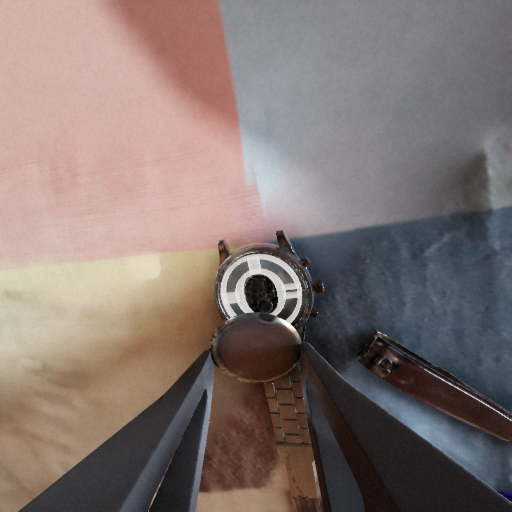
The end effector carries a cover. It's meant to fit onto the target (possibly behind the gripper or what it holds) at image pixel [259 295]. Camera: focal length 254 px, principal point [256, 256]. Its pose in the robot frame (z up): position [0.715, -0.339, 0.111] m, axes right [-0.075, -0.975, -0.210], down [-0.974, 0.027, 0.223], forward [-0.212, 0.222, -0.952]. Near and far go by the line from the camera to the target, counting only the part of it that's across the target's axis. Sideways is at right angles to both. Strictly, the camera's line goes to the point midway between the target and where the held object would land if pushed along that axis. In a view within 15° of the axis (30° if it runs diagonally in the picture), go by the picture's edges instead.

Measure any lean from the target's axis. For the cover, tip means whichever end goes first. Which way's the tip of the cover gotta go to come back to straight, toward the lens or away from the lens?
Away
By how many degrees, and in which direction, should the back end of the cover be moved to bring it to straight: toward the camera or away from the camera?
7°, toward the camera
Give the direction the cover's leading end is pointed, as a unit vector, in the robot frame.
[0.23, 0.19, -0.95]
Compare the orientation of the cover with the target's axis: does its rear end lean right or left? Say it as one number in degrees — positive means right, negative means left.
16
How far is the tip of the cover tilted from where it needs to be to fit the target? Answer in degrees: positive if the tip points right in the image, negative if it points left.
-16°
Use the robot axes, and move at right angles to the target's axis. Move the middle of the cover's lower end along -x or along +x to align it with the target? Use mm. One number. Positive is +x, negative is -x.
21.1
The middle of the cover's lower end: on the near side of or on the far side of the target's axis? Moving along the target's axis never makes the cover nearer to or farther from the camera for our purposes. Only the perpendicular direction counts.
Far side
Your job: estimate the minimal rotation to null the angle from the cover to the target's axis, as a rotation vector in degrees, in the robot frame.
[-11, 13, 0]
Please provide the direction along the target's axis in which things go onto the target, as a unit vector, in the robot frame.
[0.00, 0.00, -1.00]
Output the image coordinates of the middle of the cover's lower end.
[255, 348]
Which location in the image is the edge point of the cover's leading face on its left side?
[211, 336]
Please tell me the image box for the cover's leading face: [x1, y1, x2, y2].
[209, 311, 301, 379]
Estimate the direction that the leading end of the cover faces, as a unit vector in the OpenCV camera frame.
[0.00, -0.43, 0.90]
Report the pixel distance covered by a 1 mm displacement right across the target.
2.3
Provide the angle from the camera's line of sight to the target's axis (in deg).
25 degrees
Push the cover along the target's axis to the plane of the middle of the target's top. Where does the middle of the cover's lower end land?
[258, 340]
